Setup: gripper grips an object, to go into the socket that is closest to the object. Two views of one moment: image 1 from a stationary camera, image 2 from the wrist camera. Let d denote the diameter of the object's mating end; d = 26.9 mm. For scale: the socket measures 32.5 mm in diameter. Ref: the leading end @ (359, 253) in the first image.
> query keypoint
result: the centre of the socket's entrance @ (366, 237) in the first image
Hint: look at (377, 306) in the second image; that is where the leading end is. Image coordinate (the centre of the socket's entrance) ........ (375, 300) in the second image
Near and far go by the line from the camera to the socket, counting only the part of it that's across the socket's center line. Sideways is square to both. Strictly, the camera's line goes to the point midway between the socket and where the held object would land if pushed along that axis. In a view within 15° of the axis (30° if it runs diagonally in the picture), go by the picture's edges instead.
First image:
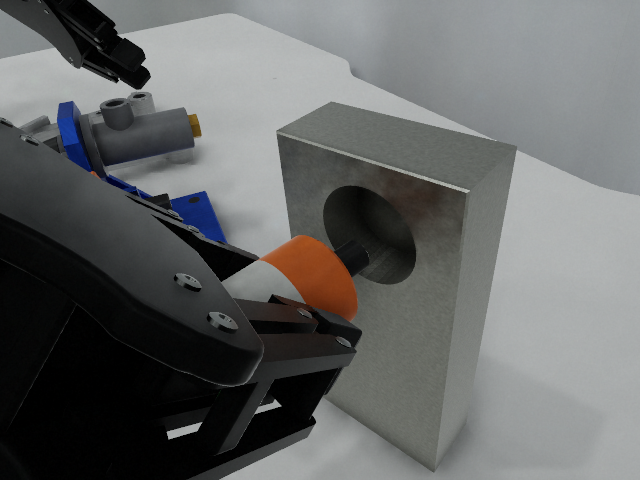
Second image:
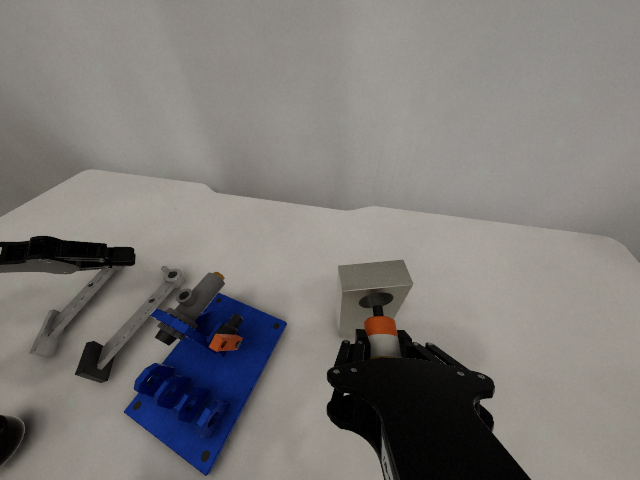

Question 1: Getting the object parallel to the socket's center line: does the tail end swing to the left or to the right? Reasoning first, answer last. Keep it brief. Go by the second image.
Leading end at (377, 306)
30 mm back along its center line: (381, 341)
If it were straight, that would be at (386, 340)
The difference has a component of 4.9 px to the left
At about 1.22 px/mm, that's 4.9 / 1.22 = 4.0 mm
Its tail end leans asin(4.0 / 30) = 8° that way, so its leading end points to the right
Answer: Right

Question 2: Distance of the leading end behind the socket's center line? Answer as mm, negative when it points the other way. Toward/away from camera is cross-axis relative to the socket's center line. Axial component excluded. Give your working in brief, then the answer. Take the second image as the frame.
The second image: leading end at (377, 306), socket at (375, 300)
The first image: leading end at (359, 253), socket at (366, 237)
Let g be the gap along the axis, d the offset away from the second image's camera, and s the offset to the right in the second image
s ≈ 0.0 mm
In the second image it looks 5.3 mm out along the axis: 0.92 g + 0.4 d = 5.3
In the first image it looks 2.2 mm across the axis (down is positive): 0.8 d + 0.59 s = 2.2
Solving: g = 4.6 mm, d = 2.8 mm
Answer: +2.8

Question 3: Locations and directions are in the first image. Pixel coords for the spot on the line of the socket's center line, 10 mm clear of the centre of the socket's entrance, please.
(345, 255)

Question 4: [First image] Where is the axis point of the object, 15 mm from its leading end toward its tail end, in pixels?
(320, 280)

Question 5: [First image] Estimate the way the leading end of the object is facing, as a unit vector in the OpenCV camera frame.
[0.74, -0.47, 0.49]

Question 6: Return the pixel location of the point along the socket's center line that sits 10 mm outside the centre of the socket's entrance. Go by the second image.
(378, 311)

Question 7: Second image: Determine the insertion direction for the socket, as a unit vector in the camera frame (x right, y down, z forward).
[-0.08, -0.75, 0.66]

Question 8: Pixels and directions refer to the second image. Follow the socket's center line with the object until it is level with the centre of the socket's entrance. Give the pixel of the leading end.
(376, 302)

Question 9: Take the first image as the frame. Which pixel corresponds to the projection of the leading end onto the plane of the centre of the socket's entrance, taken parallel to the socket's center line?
(368, 245)

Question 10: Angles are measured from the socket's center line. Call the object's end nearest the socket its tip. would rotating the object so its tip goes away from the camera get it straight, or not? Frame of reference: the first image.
yes

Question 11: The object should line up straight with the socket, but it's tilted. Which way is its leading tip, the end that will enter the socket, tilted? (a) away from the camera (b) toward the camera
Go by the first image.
b
